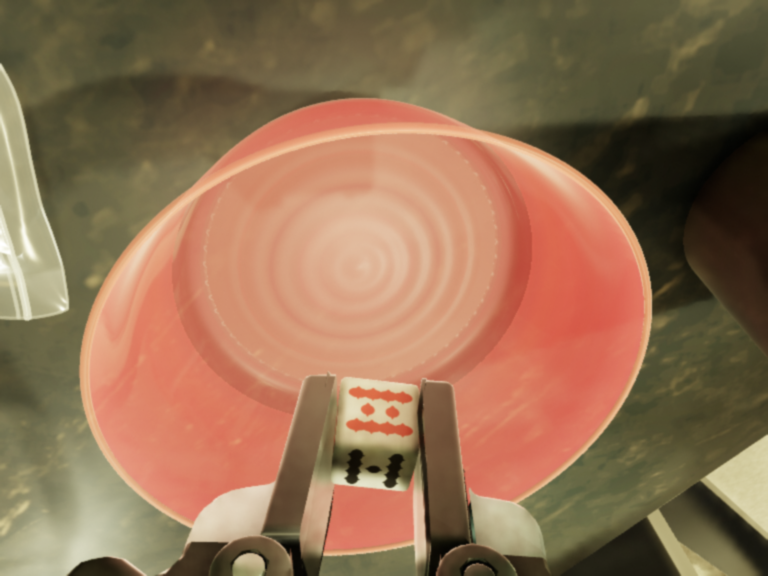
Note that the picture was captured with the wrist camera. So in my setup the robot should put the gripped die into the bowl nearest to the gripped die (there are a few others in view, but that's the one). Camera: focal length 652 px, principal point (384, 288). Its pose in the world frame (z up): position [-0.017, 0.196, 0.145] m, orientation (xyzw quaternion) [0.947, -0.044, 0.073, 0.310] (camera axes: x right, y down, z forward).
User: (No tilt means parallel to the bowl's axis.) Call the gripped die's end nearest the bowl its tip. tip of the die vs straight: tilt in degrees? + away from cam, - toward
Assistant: -6°

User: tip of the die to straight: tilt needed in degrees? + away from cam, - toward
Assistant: +6°

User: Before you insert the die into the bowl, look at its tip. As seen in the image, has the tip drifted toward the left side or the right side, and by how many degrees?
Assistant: The right side, 13 degrees

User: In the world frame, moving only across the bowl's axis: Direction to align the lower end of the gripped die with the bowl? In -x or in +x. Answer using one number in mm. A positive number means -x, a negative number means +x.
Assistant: -2

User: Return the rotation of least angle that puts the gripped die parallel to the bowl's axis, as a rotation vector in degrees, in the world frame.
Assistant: [-7, 12, 0]

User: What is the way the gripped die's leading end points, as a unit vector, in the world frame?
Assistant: [0.21, 0.13, -0.97]

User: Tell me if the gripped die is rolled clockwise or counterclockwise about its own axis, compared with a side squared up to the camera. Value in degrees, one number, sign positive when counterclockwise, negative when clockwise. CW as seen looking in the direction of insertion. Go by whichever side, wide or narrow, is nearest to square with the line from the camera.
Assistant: -5
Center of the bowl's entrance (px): (382, 391)
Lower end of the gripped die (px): (376, 401)
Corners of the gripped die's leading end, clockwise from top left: (341, 373), (420, 382), (408, 427), (335, 419)
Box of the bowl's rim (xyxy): [87, 133, 646, 551]
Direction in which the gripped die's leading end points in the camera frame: [0.04, -0.69, 0.72]
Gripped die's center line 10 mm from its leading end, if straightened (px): (384, 438)
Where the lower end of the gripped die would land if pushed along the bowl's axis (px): (374, 391)
